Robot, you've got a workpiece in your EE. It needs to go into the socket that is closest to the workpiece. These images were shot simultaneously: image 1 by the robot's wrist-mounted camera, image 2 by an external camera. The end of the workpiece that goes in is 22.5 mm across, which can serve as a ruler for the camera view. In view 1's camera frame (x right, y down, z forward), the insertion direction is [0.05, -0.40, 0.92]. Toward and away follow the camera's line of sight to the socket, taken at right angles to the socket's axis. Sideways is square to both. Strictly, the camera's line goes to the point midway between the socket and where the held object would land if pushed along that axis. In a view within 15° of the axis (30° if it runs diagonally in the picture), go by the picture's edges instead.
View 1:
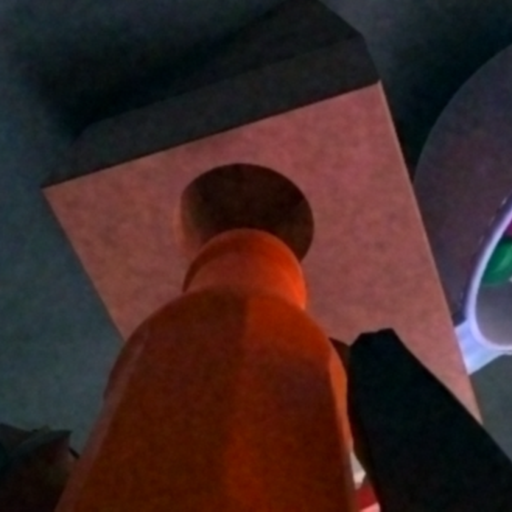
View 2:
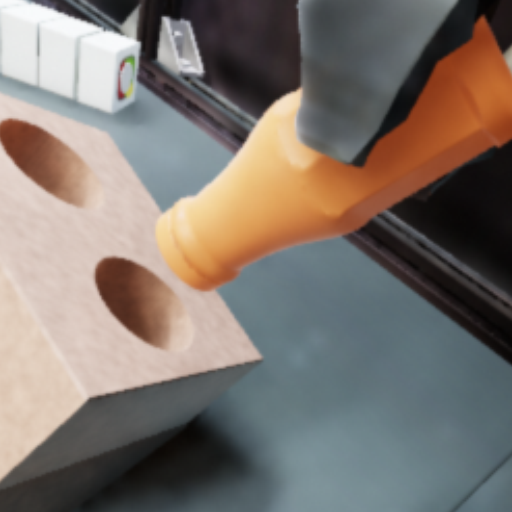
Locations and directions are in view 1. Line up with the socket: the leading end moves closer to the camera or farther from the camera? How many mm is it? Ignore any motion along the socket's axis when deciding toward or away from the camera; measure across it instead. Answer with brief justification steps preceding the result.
View 1: leading end at (245, 281), socket at (243, 227)
View 2: leading end at (188, 253), socket at (147, 303)
Let g be the gap along the axis, d the offset away from view 1's camera, and s the offset to the right in view 1
s ≈ 1.8 mm
In view 1 it looks 9.3 mm out along the axis: 0.52 g + 0.85 d - 0.01 s = 9.3
In view 2 it looks 14.4 mm out along the axis: 0.87 g + 0.38 d - 0.31 s = 14.4
Solving: g = 16.9 mm, d = 0.6 mm
Answer: 0.6 mm closer
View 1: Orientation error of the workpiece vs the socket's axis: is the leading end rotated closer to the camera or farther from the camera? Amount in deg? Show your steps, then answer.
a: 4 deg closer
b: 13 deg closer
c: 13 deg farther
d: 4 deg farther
If it were straight, the workpiece would be seen about 36° from end-on
It's seen about 23° from end-on
Its rear end leans 36 - 23 = 13° closer to the camera, so its leading end points farther from the camera
Answer: c
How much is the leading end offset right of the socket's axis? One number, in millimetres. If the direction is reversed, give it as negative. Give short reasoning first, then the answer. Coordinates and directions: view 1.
Leading end at (245, 281), socket at (243, 227)
Gap along the axis ≈ 16.9 mm
Pushed straight in, it lands at (252, 230)
Its miss has a component of 9.2 px right
Scale that way ≈ 4.98 px/mm
Offset = 9.2 / 4.98 = 1.8 mm
Answer: 1.8
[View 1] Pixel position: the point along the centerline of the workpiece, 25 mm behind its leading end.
(235, 353)
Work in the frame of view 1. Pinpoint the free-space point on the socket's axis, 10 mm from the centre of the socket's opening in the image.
(239, 255)
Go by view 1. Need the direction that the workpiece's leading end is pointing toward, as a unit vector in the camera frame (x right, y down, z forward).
[0.04, -0.18, 0.98]
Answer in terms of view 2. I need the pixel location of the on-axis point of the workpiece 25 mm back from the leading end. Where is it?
(273, 197)
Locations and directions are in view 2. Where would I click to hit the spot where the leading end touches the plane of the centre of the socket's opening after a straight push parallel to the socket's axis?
(140, 299)
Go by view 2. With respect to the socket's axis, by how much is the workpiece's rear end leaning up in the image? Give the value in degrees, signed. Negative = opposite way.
-9
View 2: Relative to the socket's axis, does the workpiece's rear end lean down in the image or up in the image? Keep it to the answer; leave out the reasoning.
down
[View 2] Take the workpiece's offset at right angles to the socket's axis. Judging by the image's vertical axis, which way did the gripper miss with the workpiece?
Up
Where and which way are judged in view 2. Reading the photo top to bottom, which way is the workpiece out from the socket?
Toward the top
